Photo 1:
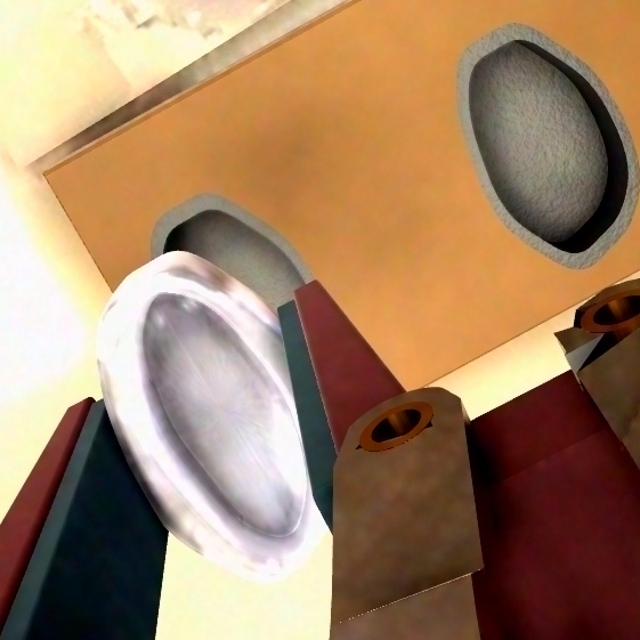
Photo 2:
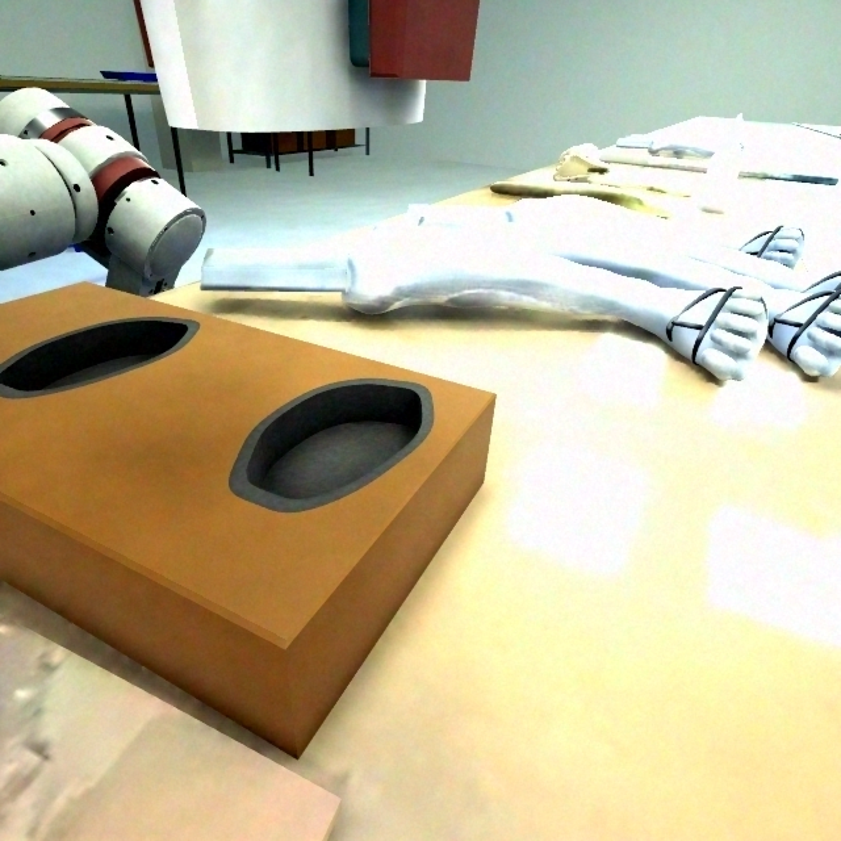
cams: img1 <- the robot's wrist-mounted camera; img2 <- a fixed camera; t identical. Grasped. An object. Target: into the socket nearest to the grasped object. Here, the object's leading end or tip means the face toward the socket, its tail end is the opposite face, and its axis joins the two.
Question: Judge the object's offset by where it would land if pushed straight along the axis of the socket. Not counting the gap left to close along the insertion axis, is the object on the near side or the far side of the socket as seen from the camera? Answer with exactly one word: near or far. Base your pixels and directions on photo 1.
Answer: near

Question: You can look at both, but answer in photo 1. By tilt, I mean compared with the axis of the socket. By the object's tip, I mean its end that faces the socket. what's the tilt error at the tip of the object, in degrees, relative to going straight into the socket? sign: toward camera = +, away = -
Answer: -2°

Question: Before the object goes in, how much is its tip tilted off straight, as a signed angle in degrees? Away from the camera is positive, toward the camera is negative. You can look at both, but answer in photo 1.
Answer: +2°

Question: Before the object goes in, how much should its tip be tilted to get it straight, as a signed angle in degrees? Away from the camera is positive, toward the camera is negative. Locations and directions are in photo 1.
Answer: -2°

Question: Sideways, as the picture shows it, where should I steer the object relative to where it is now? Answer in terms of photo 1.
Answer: Further right

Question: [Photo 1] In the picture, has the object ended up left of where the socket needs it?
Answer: Yes
